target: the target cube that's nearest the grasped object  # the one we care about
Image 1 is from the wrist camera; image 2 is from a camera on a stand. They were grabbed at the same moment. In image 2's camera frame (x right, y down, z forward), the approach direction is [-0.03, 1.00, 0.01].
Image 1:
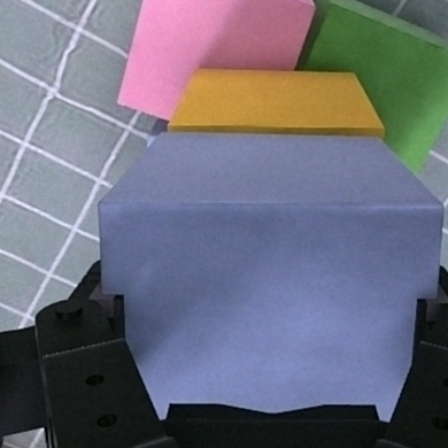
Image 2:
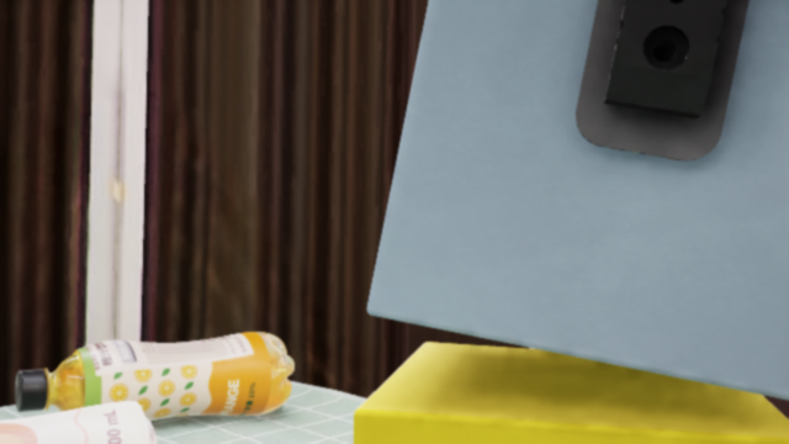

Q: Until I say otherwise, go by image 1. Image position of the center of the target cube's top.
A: [273, 223]
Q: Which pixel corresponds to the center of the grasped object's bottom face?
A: [269, 236]
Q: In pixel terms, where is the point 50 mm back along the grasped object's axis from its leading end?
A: [269, 313]
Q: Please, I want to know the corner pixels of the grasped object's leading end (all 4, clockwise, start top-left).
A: [160, 130], [381, 135], [367, 332], [165, 329]
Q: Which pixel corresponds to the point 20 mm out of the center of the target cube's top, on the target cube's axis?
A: [274, 255]
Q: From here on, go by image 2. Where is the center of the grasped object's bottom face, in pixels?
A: [572, 333]
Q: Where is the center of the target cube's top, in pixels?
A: [572, 377]
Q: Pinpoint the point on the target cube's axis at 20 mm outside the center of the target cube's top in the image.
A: [575, 276]
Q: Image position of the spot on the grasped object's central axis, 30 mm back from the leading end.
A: [601, 185]
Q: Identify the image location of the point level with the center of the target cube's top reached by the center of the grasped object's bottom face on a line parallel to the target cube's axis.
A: [571, 376]
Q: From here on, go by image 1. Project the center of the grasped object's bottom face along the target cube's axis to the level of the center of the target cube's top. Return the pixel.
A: [269, 223]
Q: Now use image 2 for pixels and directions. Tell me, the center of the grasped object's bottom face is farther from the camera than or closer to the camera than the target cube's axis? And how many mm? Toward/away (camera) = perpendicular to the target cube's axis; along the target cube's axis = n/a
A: farther, 1.7 mm
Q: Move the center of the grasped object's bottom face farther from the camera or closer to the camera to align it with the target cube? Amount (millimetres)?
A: closer, 1.7 mm
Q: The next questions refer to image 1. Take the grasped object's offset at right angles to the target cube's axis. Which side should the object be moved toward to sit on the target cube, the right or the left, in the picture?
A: right
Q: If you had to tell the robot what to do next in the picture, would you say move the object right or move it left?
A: I'd say move it right.
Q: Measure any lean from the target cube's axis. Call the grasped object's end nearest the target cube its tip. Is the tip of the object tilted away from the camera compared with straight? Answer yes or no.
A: yes
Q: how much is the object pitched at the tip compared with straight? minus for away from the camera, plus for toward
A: -9°
